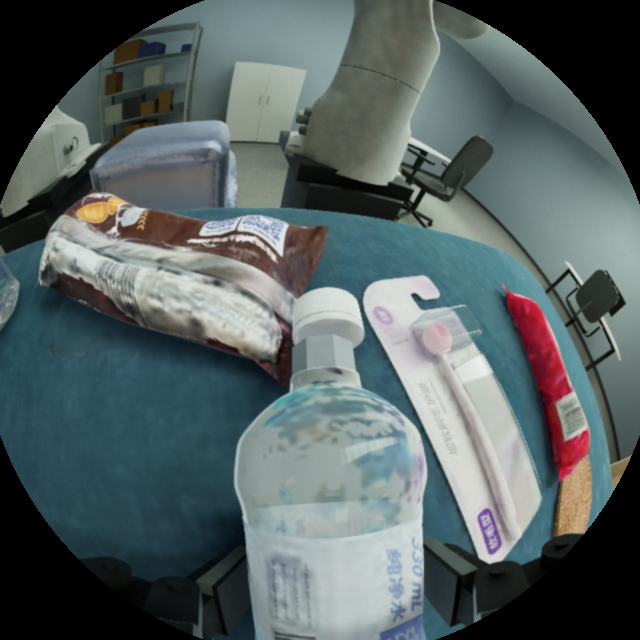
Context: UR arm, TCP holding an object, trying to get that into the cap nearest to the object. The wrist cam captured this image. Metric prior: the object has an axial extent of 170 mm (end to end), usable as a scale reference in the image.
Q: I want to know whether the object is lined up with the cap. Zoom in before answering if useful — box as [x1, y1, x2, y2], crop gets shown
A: [90, 240, 460, 610]
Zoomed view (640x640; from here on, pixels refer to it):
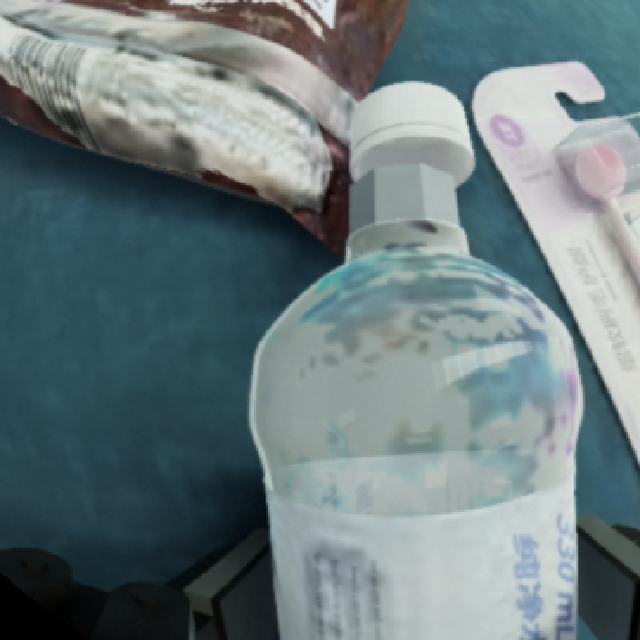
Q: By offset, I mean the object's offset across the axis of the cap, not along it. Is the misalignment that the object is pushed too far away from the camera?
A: No
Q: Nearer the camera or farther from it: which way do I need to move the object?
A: Farther from it.
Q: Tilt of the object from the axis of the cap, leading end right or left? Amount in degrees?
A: 1 degree right
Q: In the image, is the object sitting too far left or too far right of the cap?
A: Left
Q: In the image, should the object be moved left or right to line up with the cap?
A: Right
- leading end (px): (403, 190)
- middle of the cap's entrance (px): (413, 172)
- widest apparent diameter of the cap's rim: 114 px
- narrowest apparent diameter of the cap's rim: 58 px
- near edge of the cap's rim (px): (411, 139)
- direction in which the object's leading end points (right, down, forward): [-0.05, -0.81, 0.59]
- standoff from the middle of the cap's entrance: 5.8 mm
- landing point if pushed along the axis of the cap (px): (401, 169)
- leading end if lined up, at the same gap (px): (415, 193)
